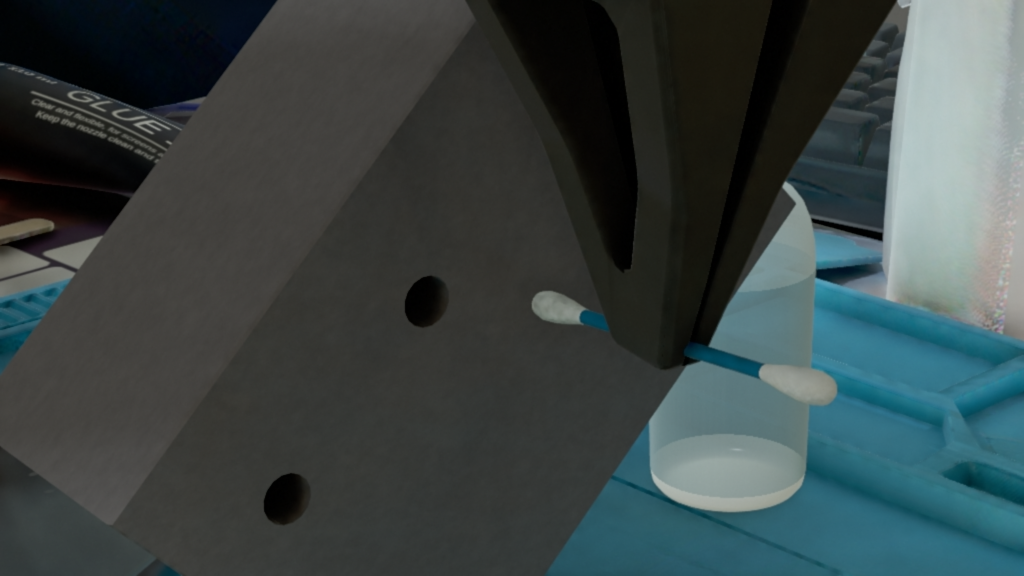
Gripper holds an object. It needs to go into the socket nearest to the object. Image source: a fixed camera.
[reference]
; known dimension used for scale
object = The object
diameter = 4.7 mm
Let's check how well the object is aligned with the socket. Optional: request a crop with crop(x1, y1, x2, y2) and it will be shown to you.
crop(380, 130, 680, 430)
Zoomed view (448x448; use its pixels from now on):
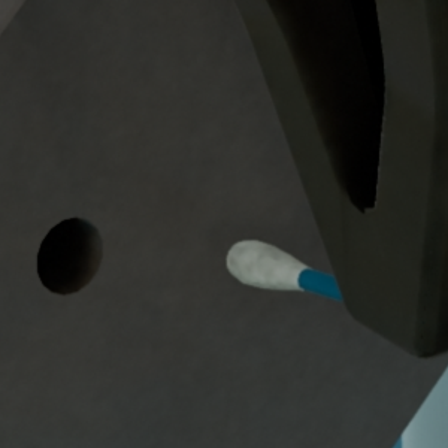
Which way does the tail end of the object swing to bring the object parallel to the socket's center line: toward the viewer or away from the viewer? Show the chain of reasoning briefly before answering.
If it were straight, the object would be seen about 42° from end-on
It's seen about 32° from end-on
Its tail end leans 42 - 32 = 10° toward the viewer, so its leading end points away from the viewer
Answer: Away
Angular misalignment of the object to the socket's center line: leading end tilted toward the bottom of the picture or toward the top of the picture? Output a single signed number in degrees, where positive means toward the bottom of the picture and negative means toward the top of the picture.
3
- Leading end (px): (236, 257)
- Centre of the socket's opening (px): (70, 256)
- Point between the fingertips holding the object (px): (414, 337)
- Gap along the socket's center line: 26.8 mm
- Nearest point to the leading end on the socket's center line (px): (212, 322)
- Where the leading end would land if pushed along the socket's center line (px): (92, 194)
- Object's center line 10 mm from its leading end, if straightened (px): (293, 282)
